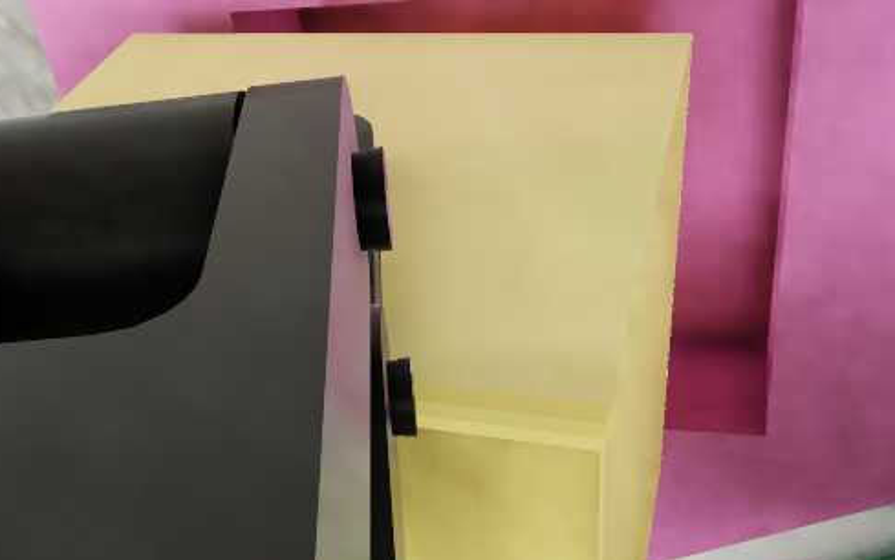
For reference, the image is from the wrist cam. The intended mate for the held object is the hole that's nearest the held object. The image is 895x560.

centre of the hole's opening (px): [511, 236]
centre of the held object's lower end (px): [411, 269]
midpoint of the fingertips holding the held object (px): [316, 431]
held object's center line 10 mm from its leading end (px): [391, 310]
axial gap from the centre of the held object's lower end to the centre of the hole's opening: 9.0 mm
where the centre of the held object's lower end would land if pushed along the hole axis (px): [426, 235]
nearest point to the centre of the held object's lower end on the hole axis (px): [499, 271]
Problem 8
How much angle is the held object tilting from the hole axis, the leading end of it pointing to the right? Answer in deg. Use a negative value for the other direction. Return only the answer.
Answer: 1
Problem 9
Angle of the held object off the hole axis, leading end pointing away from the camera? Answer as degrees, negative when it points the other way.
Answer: -1
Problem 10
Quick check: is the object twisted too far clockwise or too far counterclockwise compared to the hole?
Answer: clockwise
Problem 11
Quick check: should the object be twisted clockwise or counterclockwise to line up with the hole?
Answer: counterclockwise
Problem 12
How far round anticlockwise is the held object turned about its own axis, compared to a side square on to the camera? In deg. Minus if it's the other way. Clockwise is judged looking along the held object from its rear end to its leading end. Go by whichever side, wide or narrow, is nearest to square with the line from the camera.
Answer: 26
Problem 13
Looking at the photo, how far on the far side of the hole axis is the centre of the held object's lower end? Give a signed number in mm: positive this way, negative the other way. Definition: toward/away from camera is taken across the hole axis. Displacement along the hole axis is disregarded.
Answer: 5.1
